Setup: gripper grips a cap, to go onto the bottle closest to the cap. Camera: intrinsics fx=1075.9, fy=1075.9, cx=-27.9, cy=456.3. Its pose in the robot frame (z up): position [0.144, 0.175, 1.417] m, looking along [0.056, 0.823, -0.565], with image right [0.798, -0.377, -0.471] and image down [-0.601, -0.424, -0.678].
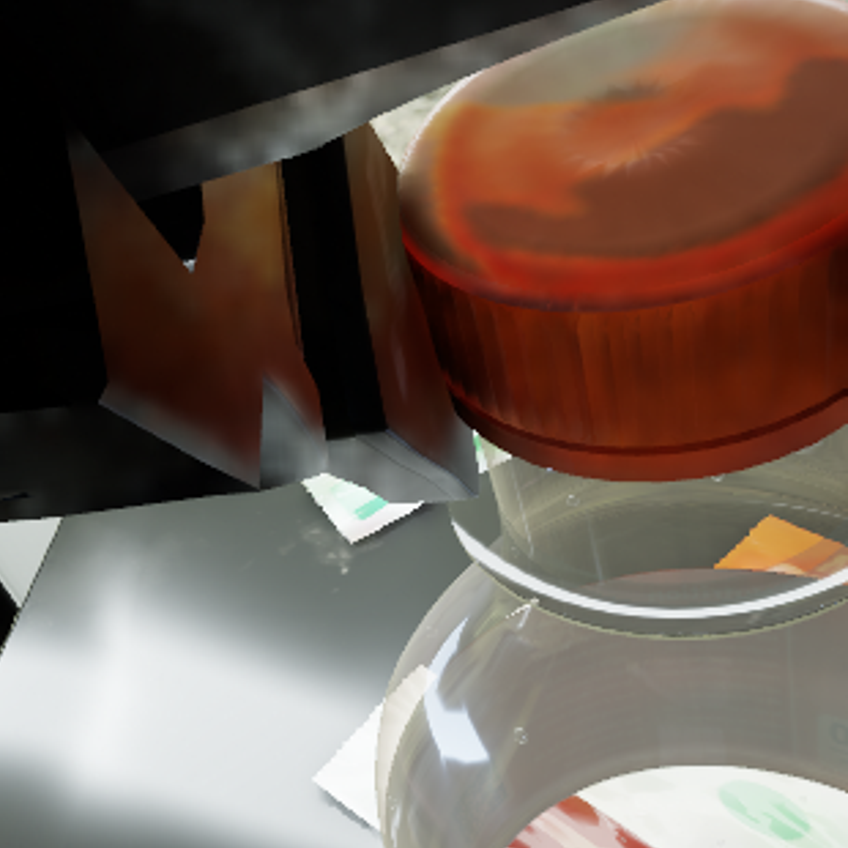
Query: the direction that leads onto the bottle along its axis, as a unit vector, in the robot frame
[0.00, 0.00, -1.00]

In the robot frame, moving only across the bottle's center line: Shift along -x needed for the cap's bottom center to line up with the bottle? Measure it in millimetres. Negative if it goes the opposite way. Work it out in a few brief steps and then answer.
Move right ≈ -0.5 mm, along [0.71, -0.70, 0.00]
Move farther from the camera ≈ -0.1 mm, along [0.70, 0.71, 0.00]
x: -0.5 × 0.71 + -0.1 × 0.7 = -0.4 mm
Final answer: 0.4

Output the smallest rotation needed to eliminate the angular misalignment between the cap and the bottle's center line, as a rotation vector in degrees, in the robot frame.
[-6, 4, 0]

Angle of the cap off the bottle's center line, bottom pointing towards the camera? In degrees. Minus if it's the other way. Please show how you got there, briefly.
Bottom at (651, 313)
10 mm back along its center line: (640, 210)
If it were straight, that would be at (634, 200)
The difference has a component of 10.4 px closer to the camera
At about 8.89 px/mm, that's 10.4 / 8.89 = 1.2 mm
Its tail end leans asin(1.2 / 10) = 7° that way, so its bottom points farther from the camera
Final answer: -7

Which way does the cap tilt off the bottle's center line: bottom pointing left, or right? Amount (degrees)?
1 degree left

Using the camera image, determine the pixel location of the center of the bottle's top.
(665, 456)

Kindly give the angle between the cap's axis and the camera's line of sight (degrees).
43

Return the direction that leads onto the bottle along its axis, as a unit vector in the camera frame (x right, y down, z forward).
[0.47, 0.68, 0.56]

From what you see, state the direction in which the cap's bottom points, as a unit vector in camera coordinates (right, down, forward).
[0.48, 0.59, 0.65]

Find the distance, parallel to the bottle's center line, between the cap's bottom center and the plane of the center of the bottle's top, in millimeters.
14.8 mm

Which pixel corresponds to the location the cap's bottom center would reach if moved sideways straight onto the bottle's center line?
(643, 316)

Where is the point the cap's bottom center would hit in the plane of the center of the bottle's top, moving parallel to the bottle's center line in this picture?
(672, 454)
